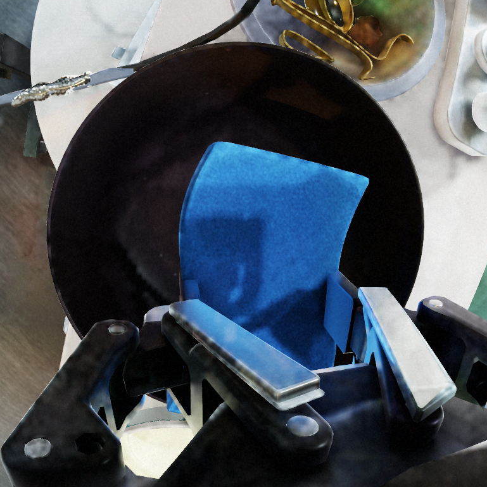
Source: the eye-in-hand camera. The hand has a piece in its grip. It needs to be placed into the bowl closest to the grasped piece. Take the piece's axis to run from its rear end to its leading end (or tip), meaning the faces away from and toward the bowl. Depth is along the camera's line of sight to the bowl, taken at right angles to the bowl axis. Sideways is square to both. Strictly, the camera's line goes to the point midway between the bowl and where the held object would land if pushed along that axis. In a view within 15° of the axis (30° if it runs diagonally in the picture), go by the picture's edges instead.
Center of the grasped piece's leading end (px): [256, 288]
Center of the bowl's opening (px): [247, 247]
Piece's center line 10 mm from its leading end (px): [262, 296]
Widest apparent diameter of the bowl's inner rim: 373 px
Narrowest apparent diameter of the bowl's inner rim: 361 px
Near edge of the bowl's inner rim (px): [145, 70]
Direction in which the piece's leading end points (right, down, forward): [-0.07, -0.21, 0.98]
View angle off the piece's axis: 23°
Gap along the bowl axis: 3.2 mm
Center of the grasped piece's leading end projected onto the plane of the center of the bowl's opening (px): [255, 286]
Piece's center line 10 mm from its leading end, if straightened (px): [260, 297]
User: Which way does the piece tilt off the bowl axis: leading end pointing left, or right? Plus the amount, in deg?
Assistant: 3° left
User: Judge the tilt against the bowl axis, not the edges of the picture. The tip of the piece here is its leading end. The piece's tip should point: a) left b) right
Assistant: b
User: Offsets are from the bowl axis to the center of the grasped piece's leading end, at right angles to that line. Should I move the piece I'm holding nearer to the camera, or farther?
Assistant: I should move it nearer.
